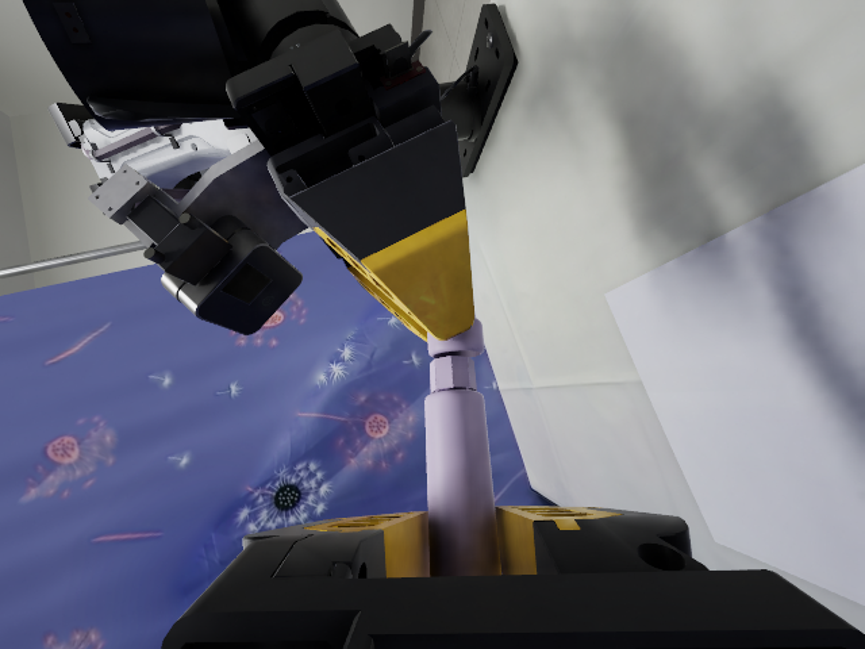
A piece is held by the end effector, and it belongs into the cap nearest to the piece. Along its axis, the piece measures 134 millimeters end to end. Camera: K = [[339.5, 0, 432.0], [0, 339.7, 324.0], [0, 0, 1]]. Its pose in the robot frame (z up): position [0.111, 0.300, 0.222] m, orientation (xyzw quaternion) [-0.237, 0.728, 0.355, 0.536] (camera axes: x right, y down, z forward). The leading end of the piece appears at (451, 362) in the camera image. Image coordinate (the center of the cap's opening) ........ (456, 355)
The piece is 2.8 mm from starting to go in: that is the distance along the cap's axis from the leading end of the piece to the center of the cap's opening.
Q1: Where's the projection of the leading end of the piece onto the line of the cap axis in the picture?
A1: (457, 362)
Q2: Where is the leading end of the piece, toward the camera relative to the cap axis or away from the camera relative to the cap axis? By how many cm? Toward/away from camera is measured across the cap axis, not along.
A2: Hard to tell from this view: probably between 0.50 cm toward and 0.90 cm away. A closer look or another angle would help.
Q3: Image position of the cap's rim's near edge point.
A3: (456, 350)
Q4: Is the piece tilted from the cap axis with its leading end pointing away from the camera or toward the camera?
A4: away
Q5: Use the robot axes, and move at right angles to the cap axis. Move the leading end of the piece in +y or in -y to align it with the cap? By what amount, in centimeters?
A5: Hard to tell from this view: somewhere between 1.10 cm -y and 0.20 cm +y. A closer look or another angle would help.
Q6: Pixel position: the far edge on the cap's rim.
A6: (456, 358)
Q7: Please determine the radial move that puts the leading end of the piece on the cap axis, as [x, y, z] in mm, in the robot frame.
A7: [-0.5, 0.1, -2.0]
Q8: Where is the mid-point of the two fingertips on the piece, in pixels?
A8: (464, 532)
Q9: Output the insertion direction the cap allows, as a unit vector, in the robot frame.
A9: [0.88, -0.41, -0.25]
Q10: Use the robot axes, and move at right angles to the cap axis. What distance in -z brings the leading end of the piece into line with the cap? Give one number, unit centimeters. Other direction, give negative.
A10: 0.20
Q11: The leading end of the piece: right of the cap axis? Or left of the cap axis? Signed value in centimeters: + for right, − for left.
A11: -0.21
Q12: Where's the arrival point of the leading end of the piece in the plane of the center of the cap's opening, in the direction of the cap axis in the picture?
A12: (451, 355)
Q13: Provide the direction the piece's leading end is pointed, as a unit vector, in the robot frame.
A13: [0.92, -0.27, -0.27]
